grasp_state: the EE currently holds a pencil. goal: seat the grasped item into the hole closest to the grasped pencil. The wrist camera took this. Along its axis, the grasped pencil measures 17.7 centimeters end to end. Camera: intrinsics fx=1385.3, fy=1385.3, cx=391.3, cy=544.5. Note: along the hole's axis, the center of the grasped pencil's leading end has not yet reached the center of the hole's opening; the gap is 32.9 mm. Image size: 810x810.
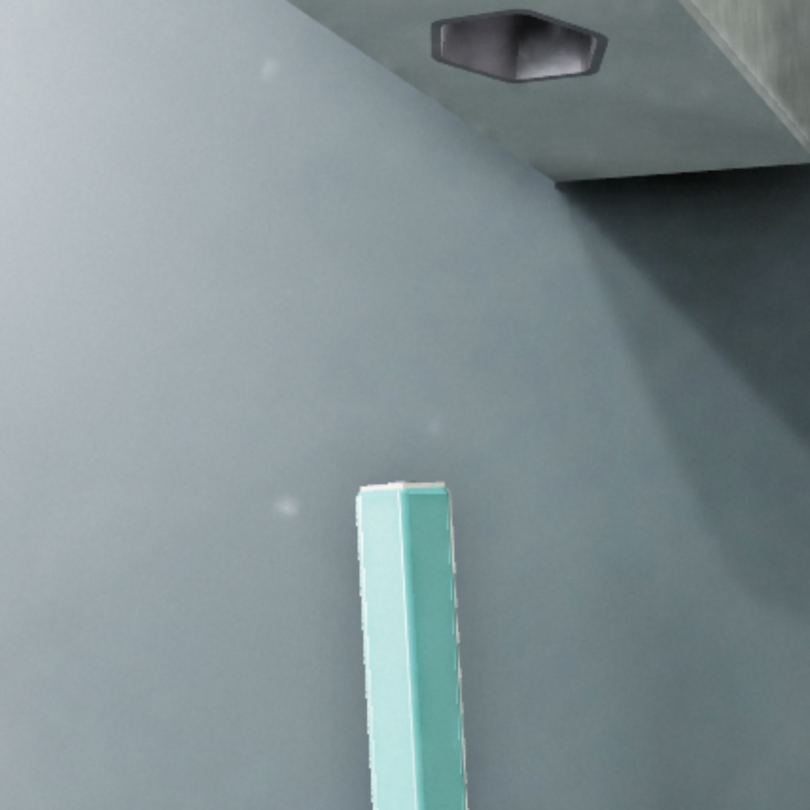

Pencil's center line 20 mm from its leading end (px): (417, 758)

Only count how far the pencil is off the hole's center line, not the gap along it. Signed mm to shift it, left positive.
-5.7 mm
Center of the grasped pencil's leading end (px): (402, 482)
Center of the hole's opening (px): (517, 48)
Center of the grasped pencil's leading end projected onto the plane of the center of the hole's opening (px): (441, 30)

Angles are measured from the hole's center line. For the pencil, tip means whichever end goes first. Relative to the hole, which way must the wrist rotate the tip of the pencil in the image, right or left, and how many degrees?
Right, 8 degrees
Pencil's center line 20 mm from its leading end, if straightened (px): (379, 758)
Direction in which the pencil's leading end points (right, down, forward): [-0.05, -1.00, -0.01]

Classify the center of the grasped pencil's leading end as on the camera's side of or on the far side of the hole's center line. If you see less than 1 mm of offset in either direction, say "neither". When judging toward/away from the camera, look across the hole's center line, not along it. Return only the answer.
Camera's side

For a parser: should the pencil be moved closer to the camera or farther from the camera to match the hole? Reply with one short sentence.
It should be moved farther from the camera.
